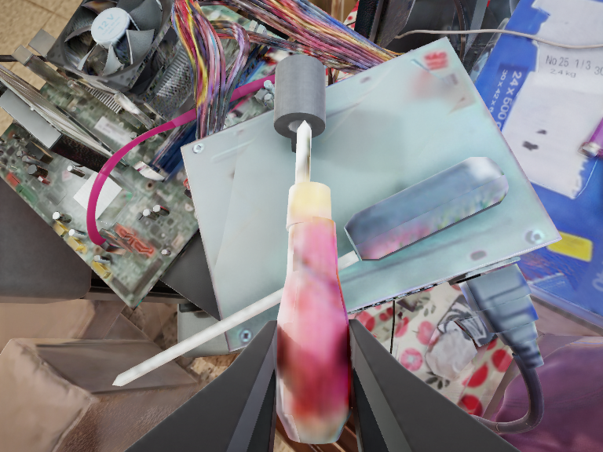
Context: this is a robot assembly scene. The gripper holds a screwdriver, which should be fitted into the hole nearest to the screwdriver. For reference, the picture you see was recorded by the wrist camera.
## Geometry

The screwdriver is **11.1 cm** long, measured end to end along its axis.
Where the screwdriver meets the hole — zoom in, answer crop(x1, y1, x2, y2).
crop(250, 80, 380, 210)
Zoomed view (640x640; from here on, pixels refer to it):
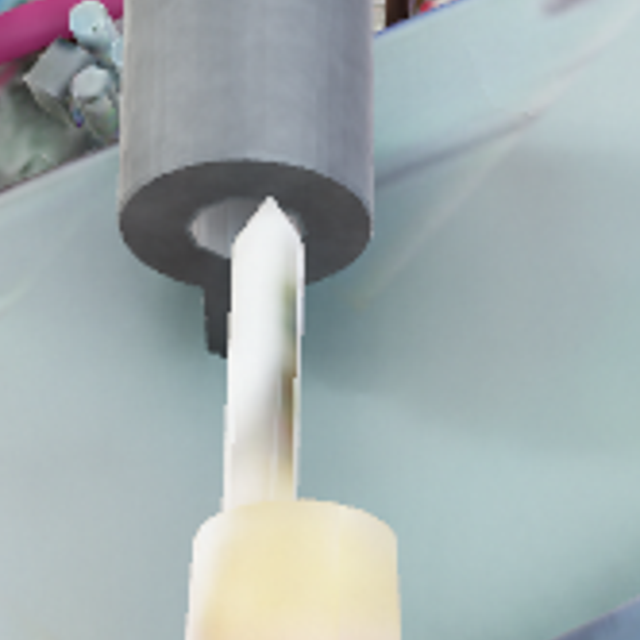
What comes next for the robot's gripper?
Tilt the screwdriver's rear end 6 degrees further from the camera, pivoting on its leading end. Shift the screwdriver 2.0 mm to the left and 9.2 mm further from the camera. Then guide it straight in.
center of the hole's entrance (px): (245, 230)
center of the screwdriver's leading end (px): (270, 195)
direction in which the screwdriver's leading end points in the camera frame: [0.03, -0.94, 0.34]
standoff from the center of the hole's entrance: 2.1 mm
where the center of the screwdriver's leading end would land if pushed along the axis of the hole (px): (270, 171)
